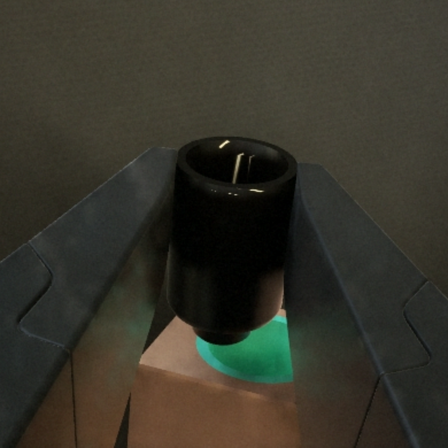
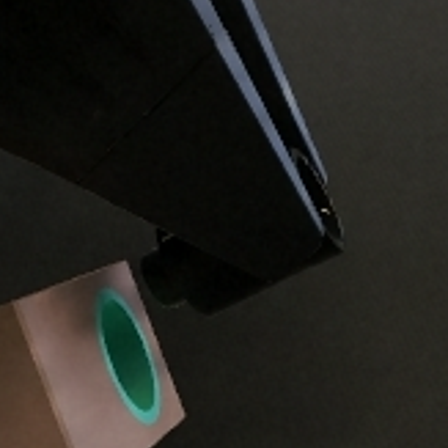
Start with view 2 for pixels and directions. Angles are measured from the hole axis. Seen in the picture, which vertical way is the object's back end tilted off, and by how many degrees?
Up, 6.1°

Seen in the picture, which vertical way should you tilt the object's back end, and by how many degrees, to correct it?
Down, 6.1°

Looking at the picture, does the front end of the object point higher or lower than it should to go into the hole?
lower

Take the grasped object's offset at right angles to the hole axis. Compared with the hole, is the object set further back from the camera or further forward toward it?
Further back

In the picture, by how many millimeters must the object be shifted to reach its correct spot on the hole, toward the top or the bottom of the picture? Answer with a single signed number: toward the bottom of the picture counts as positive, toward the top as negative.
+9 mm
